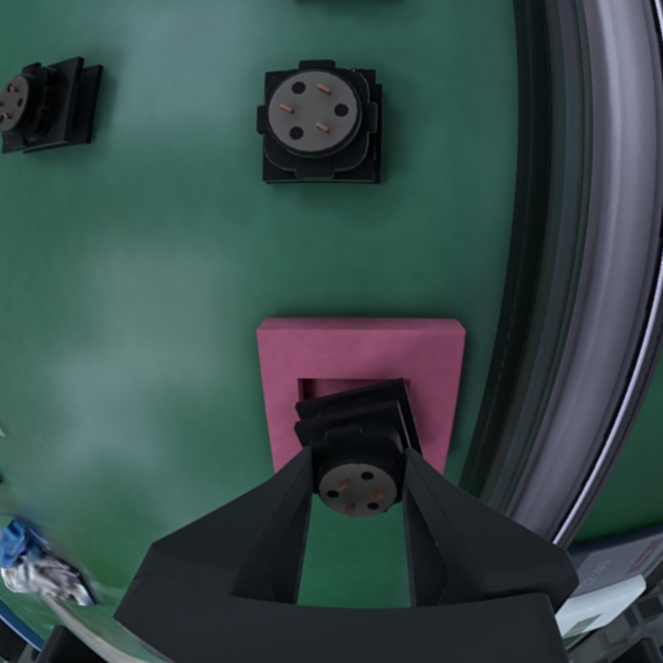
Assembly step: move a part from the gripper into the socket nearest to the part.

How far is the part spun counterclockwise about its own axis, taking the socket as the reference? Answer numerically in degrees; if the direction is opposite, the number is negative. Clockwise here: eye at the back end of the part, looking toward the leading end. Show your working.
Across its leading end, its midline runs from (313, 441) to (414, 419)
Matched to the socket, that would run from (310, 429) to (415, 432)
So it's rolled about 17° counterclockwise
Answer: 17

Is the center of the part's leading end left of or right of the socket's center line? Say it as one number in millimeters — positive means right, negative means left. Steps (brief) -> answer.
Leading end at (362, 431), socket at (353, 423)
Gap along the axis ≈ 6.2 mm
Pushed straight in, it lands at (362, 422)
Its miss has a component of 8.9 px right
Scale that way ≈ 2.33 px/mm
Offset = 8.9 / 2.33 = 3.8 mm
Answer: 3.8

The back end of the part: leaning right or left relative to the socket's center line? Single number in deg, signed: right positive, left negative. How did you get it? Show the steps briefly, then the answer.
Leading end at (362, 431)
30 mm back along its center line: (358, 481)
If it were straight, that would be at (362, 480)
The difference has a component of 3.5 px left
At about 2.89 px/mm, that's 3.5 / 2.89 = 1.2 mm
Its back end leans asin(1.2 / 30) = 2° that way, so its leading end points right
Answer: -2

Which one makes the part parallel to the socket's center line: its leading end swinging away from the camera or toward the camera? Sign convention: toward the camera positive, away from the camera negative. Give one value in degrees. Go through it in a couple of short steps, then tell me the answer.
Leading end at (362, 431)
30 mm back along its center line: (358, 481)
If it were straight, that would be at (362, 480)
The difference has a component of 0.6 px away from the camera
At about 2.06 px/mm, that's 0.6 / 2.06 = 0.3 mm
Its back end leans asin(0.3 / 30) = 1° that way, so its leading end points toward the camera
Answer: -1

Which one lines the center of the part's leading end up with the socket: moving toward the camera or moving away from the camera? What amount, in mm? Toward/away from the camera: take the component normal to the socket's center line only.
0.1 mm away

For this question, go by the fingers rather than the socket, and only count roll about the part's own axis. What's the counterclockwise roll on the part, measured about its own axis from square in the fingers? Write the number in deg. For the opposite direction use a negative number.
18

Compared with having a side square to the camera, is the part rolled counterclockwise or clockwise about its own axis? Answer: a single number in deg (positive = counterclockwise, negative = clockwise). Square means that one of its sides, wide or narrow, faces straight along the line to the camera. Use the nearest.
19

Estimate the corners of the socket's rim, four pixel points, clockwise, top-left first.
(297, 377), (410, 379), (402, 461), (303, 459)

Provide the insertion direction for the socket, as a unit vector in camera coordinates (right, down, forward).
[0.06, -0.39, 0.92]

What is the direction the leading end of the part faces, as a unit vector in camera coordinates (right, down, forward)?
[0.10, -0.39, 0.91]
